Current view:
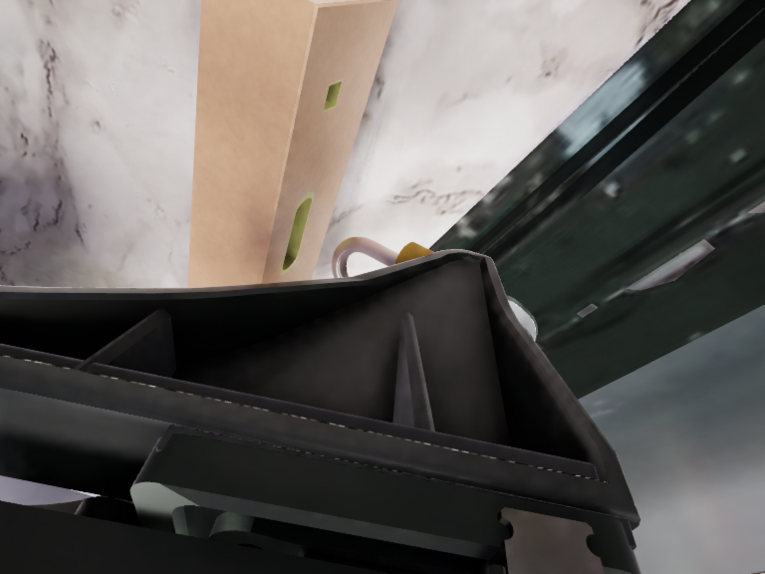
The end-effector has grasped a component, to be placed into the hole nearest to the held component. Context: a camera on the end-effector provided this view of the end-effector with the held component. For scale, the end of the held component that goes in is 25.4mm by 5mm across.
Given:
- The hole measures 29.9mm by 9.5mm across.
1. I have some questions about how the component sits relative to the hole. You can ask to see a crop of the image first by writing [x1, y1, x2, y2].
[240, 130, 400, 290]
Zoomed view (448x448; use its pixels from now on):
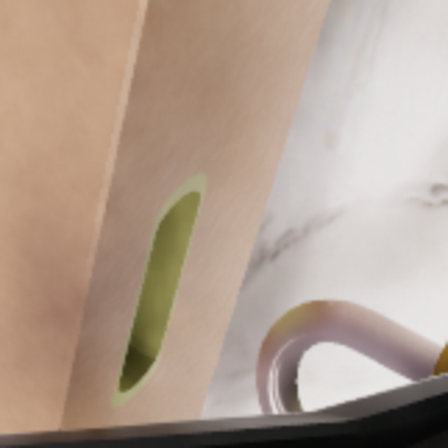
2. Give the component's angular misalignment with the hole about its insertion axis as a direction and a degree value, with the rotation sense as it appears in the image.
clockwise 3 deg
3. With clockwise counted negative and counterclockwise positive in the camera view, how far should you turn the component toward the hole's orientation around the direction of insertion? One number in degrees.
+3°
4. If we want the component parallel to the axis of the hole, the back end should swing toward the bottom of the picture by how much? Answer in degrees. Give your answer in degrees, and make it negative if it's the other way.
1
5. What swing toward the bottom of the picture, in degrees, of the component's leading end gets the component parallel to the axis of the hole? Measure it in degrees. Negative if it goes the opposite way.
-1
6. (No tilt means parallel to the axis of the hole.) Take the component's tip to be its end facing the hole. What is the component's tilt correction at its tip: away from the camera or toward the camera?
The tip needs 14° toward the camera.
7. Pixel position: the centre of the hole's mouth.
(157, 296)
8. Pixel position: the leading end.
(260, 355)
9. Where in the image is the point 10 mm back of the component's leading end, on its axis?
(328, 393)
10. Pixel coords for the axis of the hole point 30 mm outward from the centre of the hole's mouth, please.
(370, 422)
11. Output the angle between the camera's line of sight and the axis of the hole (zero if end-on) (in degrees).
71 degrees
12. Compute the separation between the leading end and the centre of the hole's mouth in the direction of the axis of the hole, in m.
0.0146 m
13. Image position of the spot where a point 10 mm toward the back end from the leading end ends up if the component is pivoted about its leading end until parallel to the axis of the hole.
(332, 397)
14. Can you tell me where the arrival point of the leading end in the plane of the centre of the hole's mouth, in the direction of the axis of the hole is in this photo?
(158, 295)
